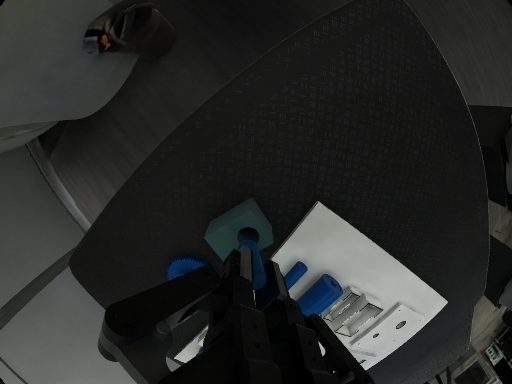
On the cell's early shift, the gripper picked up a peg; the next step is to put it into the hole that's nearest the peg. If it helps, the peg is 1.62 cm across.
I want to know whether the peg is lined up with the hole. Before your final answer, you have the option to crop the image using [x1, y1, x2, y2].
[190, 180, 290, 280]
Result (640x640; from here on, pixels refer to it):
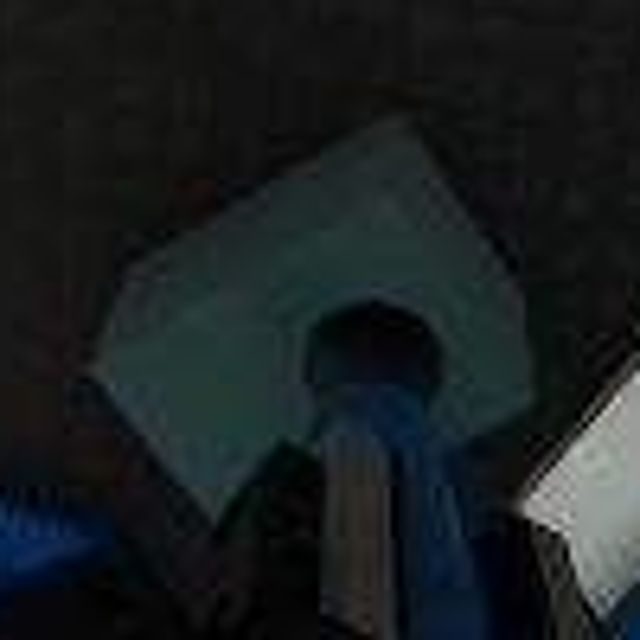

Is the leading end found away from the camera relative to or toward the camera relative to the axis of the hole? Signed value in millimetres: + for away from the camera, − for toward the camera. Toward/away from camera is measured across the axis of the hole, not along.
3.9

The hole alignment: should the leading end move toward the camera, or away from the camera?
Toward
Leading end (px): [368, 435]
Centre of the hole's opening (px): [372, 365]
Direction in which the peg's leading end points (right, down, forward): [-0.12, -0.19, 0.97]
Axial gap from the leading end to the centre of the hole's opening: 11.8 mm
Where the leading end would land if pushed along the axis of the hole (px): [372, 390]
